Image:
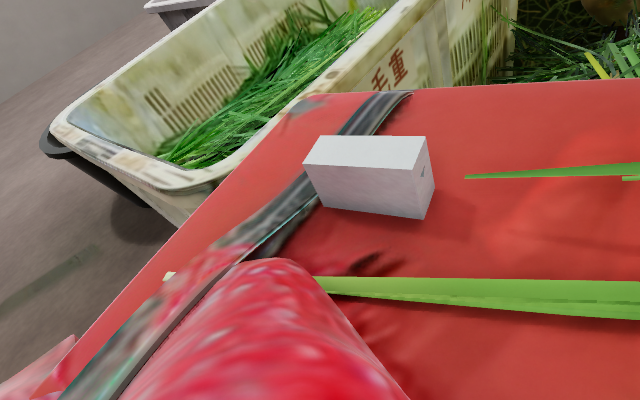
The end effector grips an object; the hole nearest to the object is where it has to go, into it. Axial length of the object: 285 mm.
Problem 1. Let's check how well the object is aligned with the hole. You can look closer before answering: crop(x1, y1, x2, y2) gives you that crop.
crop(330, 70, 560, 300)
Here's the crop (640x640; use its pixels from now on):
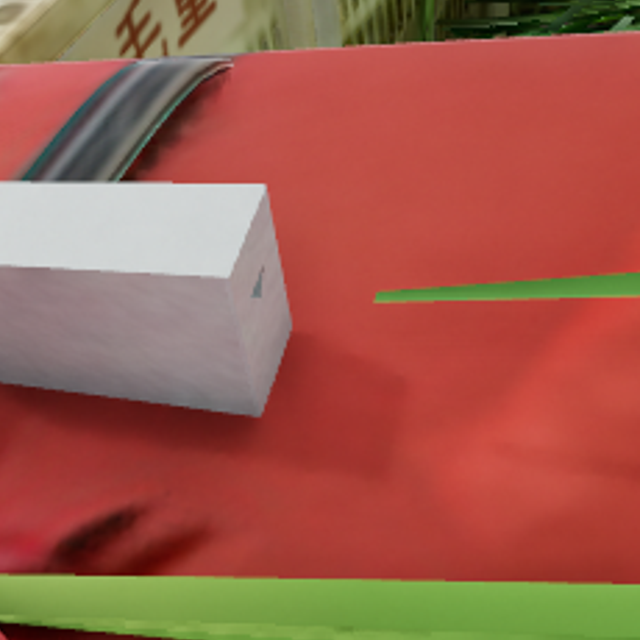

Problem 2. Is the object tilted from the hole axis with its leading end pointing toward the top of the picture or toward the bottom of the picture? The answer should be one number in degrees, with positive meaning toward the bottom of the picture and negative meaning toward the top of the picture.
6

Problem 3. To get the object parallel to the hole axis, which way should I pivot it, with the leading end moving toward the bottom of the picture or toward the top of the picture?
up

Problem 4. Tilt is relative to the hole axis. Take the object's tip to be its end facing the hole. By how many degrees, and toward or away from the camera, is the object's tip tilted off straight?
5 degrees, away from the camera.

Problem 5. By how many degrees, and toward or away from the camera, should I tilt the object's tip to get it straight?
5 degrees, toward the camera.

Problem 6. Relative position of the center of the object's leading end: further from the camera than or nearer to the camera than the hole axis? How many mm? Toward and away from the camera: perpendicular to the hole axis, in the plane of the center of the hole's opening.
3.6 mm nearer
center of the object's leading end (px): (375, 298)
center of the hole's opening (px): (258, 289)
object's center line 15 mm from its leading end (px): (509, 292)
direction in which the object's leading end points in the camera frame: [-0.79, 0.01, 0.61]
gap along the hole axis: 15.8 mm
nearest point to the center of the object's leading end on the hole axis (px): (381, 296)
